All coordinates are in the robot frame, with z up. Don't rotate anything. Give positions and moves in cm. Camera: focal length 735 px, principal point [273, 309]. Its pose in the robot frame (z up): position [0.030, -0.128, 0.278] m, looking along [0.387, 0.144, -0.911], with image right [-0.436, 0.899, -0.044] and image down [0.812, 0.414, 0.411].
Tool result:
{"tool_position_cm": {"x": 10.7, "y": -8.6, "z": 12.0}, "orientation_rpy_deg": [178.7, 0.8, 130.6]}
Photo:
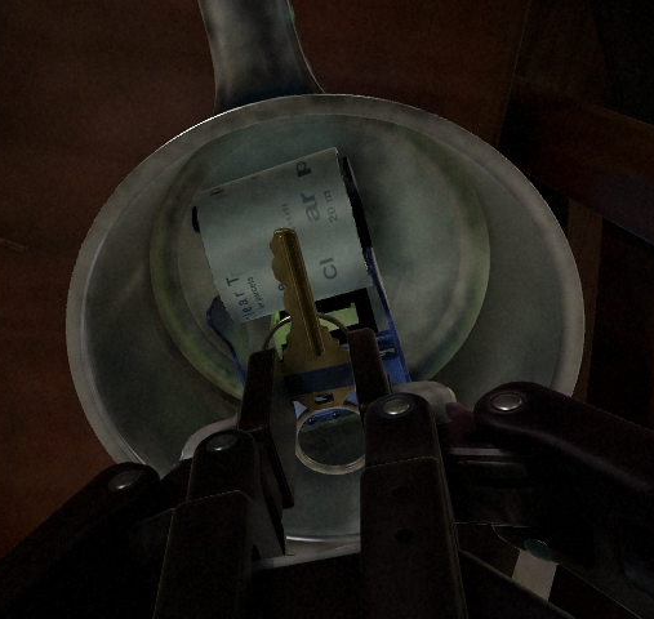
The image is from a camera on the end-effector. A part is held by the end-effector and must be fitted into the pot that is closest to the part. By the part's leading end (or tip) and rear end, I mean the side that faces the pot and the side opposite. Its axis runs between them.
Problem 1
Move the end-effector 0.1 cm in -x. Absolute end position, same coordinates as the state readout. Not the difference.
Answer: {"x": 10.6, "y": -8.6, "z": 12.0}

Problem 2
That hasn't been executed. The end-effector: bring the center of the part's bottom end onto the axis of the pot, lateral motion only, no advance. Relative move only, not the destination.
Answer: {"x": 0.8, "y": 0.4, "z": 0.0}

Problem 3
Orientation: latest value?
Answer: [178.7, 0.8, 130.6]
